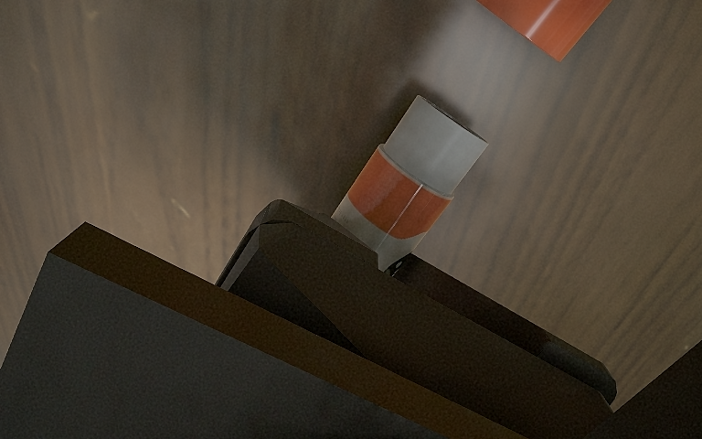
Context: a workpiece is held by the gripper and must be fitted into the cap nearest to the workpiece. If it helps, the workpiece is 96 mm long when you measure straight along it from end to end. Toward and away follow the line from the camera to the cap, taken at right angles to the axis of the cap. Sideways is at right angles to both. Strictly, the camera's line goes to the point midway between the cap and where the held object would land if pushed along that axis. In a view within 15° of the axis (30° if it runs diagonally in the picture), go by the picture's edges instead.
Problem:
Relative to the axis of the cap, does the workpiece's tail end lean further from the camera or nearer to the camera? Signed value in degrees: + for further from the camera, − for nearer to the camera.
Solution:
-10

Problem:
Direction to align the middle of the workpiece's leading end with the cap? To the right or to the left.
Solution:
Left

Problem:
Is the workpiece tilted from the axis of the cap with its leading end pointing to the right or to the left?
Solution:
Left

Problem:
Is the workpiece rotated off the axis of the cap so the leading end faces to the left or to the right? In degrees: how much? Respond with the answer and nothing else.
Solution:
3° left

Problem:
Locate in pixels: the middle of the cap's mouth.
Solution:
(515, 29)

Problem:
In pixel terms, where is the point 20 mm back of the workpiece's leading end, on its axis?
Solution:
(412, 176)

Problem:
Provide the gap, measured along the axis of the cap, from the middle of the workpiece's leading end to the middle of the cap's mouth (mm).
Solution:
26.8

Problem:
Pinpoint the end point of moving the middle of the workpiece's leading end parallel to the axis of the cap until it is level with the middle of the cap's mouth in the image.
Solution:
(520, 33)
